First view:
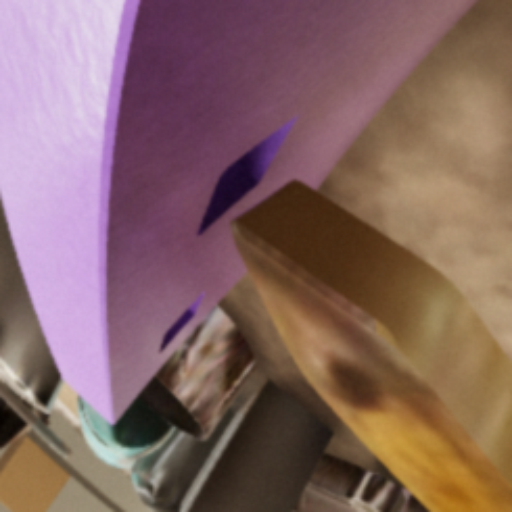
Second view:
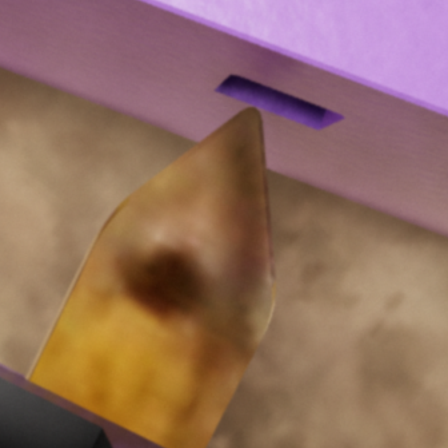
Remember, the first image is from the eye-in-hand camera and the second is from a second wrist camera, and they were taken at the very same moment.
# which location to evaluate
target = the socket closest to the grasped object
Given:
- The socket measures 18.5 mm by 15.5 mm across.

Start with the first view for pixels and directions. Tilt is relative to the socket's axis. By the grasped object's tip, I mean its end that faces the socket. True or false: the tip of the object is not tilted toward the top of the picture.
False
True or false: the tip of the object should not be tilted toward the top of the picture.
True
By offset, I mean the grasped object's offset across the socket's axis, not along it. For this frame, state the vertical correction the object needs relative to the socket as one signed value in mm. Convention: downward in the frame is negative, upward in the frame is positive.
+1 mm
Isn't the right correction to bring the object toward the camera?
Yes
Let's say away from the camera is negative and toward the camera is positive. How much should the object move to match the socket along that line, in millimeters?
+4 mm
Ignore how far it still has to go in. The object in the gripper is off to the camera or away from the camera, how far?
Away from the camera, 4 mm.
